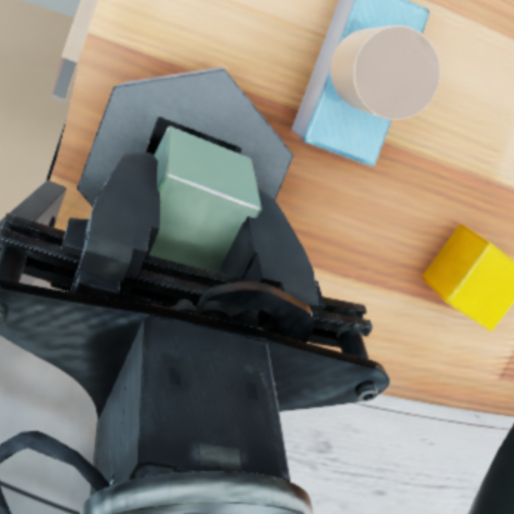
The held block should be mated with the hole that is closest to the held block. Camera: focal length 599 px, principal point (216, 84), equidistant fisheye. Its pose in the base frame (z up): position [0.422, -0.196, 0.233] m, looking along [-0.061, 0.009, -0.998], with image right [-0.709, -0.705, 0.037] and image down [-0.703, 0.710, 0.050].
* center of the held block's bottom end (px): (191, 177)
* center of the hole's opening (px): (184, 173)
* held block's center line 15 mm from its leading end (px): (192, 204)
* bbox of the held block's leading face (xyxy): [132, 124, 252, 224]
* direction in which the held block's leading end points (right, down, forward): [-0.05, -0.40, 0.91]
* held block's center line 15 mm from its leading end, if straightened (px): (191, 187)
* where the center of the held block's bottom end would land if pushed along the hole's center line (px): (191, 171)

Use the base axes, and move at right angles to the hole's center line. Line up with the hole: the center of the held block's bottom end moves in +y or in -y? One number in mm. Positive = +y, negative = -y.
2.0

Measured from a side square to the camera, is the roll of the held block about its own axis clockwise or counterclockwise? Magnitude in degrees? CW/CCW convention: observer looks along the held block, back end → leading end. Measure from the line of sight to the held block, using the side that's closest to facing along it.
clockwise, 26°

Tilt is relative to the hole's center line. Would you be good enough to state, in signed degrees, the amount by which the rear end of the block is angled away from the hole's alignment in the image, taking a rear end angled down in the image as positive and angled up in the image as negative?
+21°

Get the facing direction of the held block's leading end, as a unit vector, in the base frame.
[0.26, -0.24, -0.93]

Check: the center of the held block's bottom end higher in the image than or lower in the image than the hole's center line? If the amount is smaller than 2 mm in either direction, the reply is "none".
none

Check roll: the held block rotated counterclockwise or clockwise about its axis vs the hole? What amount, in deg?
clockwise, 4°

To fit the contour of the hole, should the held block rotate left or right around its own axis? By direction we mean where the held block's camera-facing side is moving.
left

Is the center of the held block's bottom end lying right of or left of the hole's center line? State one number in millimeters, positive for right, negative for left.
2.4

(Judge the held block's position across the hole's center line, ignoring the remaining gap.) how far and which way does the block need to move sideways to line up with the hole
2.4 mm left
